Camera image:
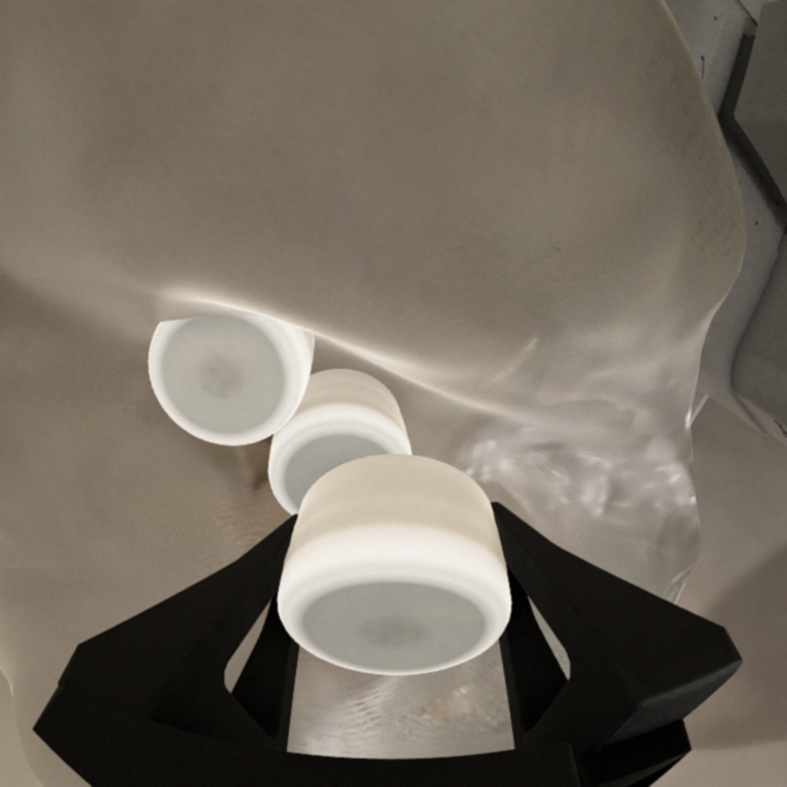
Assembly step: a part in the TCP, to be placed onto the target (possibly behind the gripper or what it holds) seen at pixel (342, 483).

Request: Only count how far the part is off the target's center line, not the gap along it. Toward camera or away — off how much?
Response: 6.9 mm toward the camera.
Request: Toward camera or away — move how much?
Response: 6.9 mm away from the camera.
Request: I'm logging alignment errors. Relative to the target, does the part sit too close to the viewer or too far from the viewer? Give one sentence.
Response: It sits too close to the viewer.
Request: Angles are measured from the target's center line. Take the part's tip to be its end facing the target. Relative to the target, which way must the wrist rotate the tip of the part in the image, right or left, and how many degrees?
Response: Left, 9.2 degrees
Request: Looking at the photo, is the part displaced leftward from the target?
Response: No
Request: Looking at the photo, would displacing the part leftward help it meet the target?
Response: Yes
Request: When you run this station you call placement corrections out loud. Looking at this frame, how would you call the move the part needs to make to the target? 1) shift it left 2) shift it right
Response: 1
